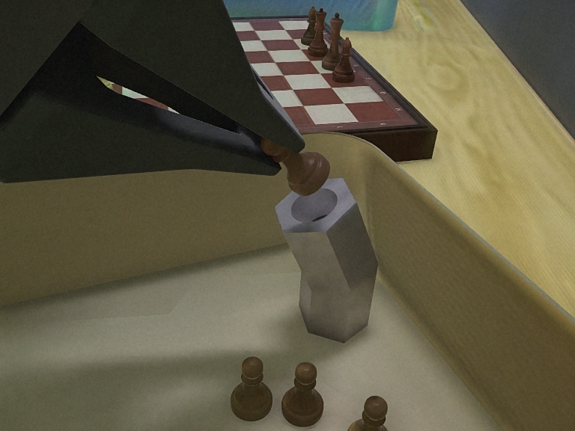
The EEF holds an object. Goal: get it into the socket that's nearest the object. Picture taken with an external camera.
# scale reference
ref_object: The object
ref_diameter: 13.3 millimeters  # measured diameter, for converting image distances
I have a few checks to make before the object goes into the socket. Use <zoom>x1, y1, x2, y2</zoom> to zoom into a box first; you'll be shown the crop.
<zoom>230, 60, 450, 280</zoom>
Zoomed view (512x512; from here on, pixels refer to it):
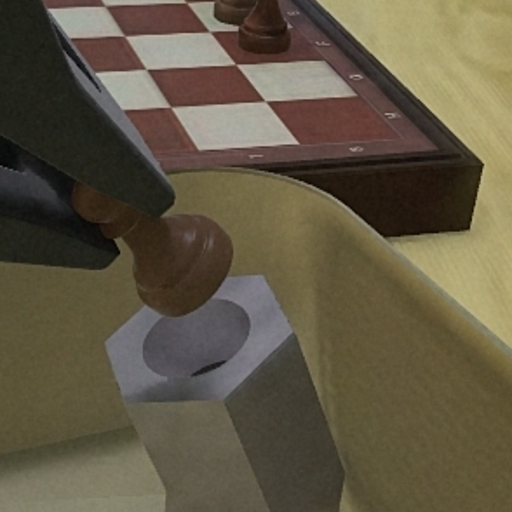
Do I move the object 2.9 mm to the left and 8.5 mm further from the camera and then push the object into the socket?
No. Tilt the object's rear end 23.3° to the right, pivoting on its leading end. Then make that move, and slide it straight in.
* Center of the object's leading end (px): (193, 273)
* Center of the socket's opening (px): (195, 337)
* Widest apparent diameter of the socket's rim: 114 px
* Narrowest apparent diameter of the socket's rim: 72 px
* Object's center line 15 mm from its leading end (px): (111, 206)
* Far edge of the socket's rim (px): (182, 304)
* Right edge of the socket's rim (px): (248, 315)
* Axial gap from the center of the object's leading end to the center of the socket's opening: 16.4 mm
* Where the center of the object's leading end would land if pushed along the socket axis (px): (231, 366)
